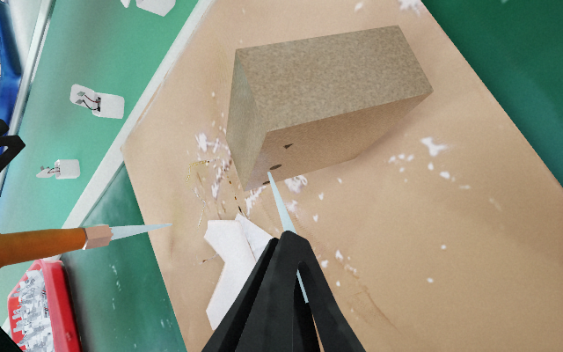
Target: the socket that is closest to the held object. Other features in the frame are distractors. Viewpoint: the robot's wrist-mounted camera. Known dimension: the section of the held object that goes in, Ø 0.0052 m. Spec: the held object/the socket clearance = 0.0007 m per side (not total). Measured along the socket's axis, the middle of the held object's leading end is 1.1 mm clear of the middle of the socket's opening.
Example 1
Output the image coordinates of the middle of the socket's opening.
[275, 167]
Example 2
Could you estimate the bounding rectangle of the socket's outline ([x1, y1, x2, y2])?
[269, 164, 281, 169]
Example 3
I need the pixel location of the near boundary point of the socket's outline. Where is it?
[275, 165]
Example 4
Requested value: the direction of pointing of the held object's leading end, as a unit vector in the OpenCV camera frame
[-0.33, -0.88, 0.35]
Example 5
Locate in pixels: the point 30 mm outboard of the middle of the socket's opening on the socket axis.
[296, 221]
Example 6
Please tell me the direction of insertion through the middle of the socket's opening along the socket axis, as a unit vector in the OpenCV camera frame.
[-0.34, -0.91, 0.23]
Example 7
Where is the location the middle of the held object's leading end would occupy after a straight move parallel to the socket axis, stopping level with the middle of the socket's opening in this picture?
[268, 170]
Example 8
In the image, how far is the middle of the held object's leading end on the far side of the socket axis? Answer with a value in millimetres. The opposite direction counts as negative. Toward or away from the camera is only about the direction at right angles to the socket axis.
+1
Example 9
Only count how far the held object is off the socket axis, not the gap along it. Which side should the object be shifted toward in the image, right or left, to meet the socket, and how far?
Right, 4 mm
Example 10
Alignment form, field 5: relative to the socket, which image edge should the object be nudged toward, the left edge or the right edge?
Right edge
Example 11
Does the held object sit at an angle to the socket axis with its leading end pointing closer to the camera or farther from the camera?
Farther
